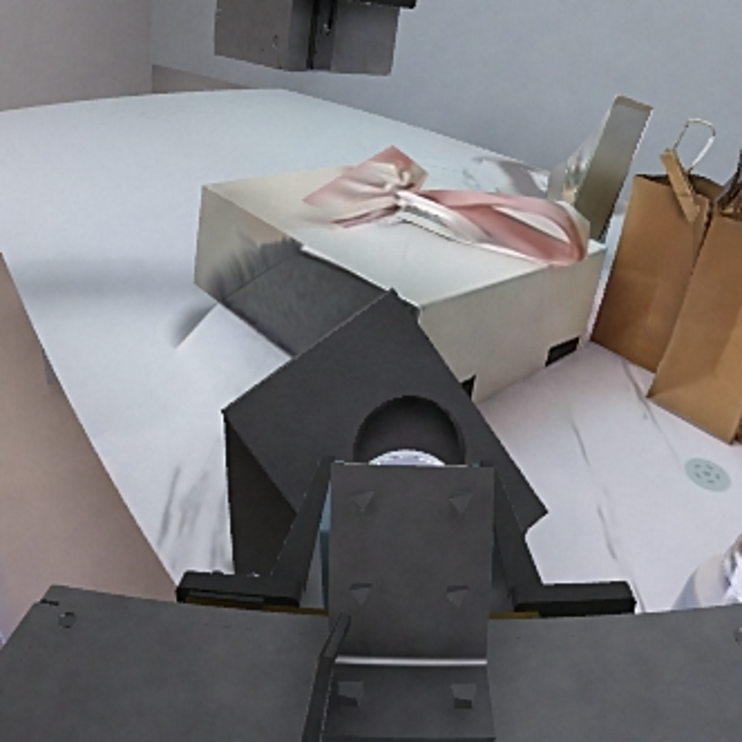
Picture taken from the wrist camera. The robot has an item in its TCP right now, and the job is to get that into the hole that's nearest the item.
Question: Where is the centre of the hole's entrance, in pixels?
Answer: (410, 453)

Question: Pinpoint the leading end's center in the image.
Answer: (405, 507)

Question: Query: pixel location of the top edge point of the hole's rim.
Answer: (410, 396)

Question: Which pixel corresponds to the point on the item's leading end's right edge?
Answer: (464, 507)

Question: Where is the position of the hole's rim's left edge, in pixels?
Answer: (353, 454)

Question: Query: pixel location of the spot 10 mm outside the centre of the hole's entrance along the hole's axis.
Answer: (416, 457)

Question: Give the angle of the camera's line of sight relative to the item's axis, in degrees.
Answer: 14°

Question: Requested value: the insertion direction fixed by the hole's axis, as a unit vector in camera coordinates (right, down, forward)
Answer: [-0.20, 0.02, 0.98]

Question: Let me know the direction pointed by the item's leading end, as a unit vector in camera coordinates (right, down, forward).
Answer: [-0.01, 0.00, 1.00]

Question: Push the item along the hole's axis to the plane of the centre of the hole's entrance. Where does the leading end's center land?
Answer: (396, 497)

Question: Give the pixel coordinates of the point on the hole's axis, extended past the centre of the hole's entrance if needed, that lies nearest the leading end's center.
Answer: (421, 460)

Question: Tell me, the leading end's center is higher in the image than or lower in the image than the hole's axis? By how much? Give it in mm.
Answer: lower, 16 mm

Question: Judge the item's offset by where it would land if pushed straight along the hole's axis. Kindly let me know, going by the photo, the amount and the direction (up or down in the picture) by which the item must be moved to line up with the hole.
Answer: Up, 16 mm

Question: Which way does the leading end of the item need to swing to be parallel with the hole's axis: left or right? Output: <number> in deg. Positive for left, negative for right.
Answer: 11

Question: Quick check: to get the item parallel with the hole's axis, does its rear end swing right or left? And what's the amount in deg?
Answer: right, 11°

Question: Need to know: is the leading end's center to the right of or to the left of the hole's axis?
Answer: left

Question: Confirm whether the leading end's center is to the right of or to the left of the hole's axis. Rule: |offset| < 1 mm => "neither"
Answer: left

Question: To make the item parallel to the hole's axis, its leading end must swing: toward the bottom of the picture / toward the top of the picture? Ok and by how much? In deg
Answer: down, 2°

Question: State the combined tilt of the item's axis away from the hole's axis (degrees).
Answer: 11°
